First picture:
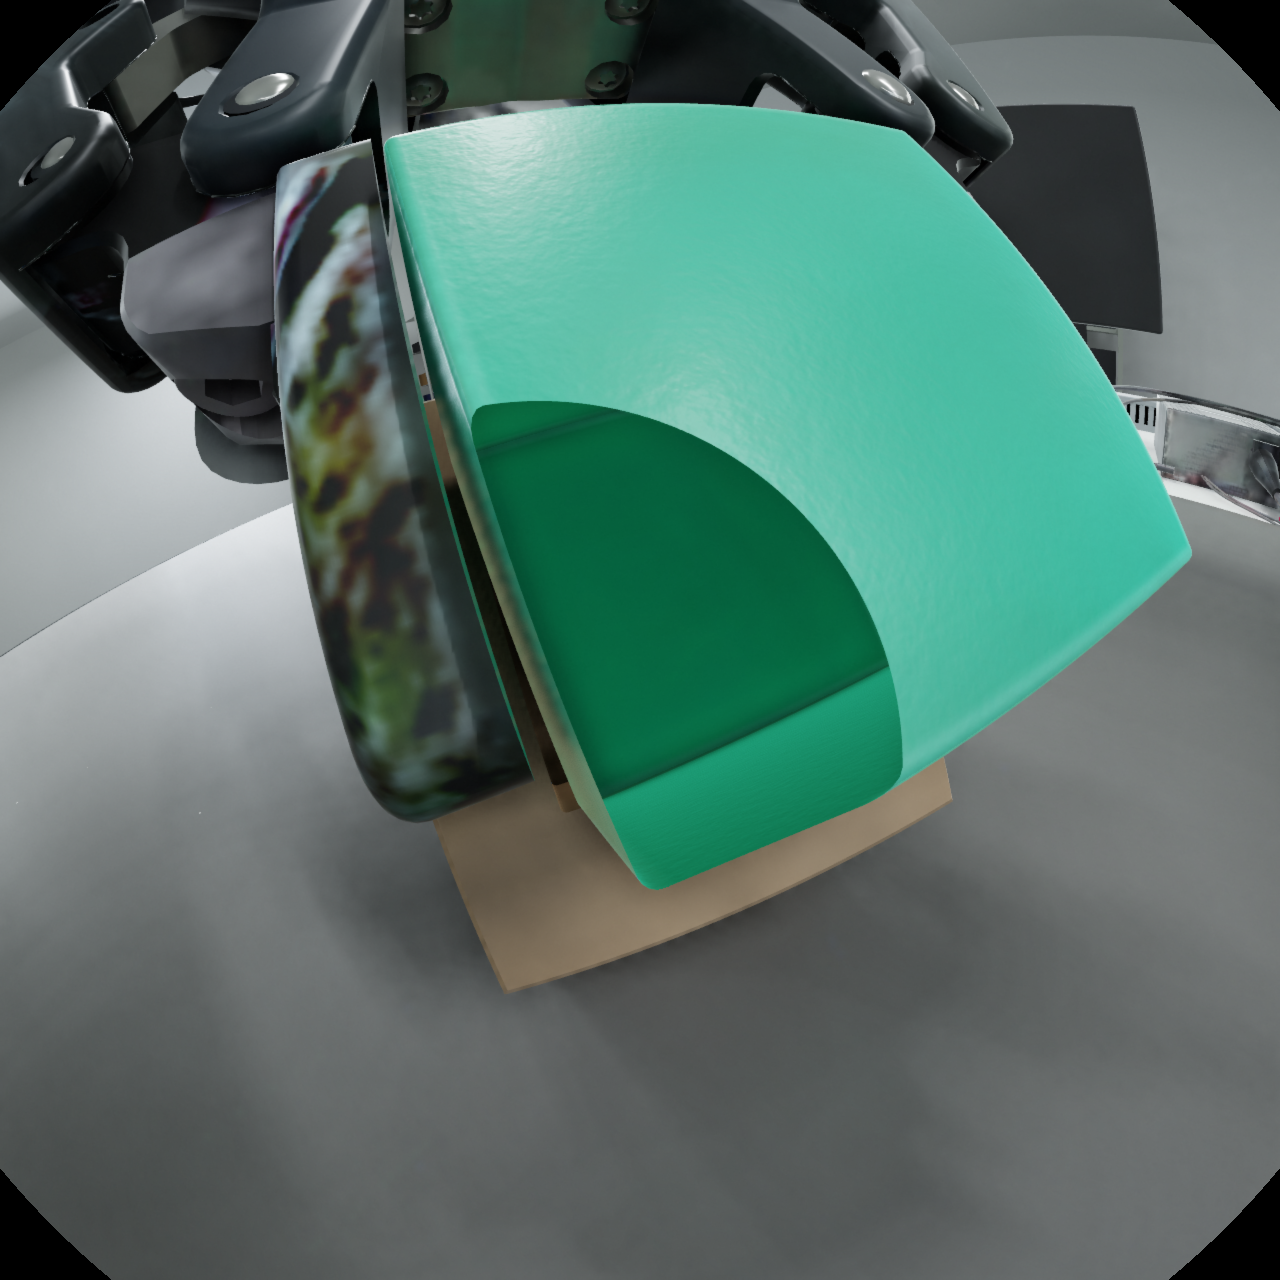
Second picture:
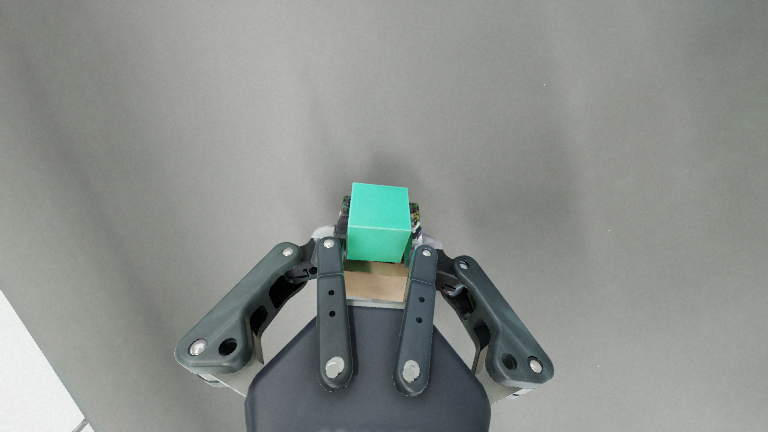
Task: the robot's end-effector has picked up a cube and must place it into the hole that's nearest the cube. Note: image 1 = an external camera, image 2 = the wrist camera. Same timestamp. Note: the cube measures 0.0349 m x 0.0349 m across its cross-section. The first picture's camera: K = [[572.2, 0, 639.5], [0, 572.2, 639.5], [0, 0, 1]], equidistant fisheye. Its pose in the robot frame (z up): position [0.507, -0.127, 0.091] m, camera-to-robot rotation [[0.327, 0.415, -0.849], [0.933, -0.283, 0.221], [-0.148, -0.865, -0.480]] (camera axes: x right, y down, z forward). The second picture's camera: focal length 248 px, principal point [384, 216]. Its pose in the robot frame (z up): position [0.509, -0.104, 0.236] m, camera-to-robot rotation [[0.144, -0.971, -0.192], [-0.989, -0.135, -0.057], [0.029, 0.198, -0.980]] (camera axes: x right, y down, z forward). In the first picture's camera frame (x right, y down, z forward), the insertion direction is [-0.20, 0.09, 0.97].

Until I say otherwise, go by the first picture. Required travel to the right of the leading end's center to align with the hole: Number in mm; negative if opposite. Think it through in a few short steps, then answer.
Leading end at [682, 559], hole at [677, 588]
Gap along the axis ≈ 4.3 mm
Pushed straight in, it lands at [671, 569]
Its miss has a component of 6.1 px to the left
Scale that way ≈ 9.5 px/mm
Offset = 6.1 / 9.5 = 0.6 mm
Answer: 0.6
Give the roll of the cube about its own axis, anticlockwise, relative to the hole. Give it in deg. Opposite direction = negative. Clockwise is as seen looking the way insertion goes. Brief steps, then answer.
Across its leading end, its midline runs from [614, 411] to [756, 730]
Matched to the hole, that would run from [625, 409] to [745, 735]
So it's rolled about 4° anticlockwise
Answer: 4
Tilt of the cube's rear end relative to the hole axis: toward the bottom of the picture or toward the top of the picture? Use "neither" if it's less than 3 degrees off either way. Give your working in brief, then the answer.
Leading end at [682, 559]
20 mm back along its center line: [756, 454]
If it were straight, that would be at [769, 487]
The difference has a component of 32.3 px toward the top of the picture
At about 14.55 px/mm, that's 32.3 / 14.55 = 2.2 mm
Its rear end leans asin(2.2 / 20) = 6° that way, so its leading end points toward the bottom of the picture
Answer: Up
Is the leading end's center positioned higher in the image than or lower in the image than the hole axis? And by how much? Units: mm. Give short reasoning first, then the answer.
Leading end at [682, 559], hole at [677, 588]
Gap along the axis ≈ 4.3 mm
Pushed straight in, it lands at [671, 569]
Its miss has a component of 19.5 px toward the top of the picture
Scale that way ≈ 9.61 px/mm
Offset = 19.5 / 9.61 = 2.0 mm
Answer: Higher, 2.0 mm
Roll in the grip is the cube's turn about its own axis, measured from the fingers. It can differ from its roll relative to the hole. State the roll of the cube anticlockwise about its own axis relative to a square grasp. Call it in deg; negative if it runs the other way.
2
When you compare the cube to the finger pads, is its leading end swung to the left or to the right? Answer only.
Right
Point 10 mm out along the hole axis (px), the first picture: [708, 567]
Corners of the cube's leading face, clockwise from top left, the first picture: [450, 460], [755, 380], [895, 662], [579, 808]
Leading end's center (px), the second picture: [374, 239]
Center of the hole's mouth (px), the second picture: [373, 240]
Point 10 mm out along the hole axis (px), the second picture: [375, 231]
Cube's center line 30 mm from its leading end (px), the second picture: [379, 210]
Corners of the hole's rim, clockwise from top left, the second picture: [352, 220], [398, 226], [398, 264], [344, 257]
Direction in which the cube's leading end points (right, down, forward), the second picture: [-0.13, 0.64, 0.75]
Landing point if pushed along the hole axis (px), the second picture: [373, 243]
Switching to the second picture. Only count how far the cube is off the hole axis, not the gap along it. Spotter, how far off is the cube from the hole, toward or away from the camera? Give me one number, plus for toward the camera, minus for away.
+2.1 mm
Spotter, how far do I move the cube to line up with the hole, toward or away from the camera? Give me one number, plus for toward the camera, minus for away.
-2.1 mm
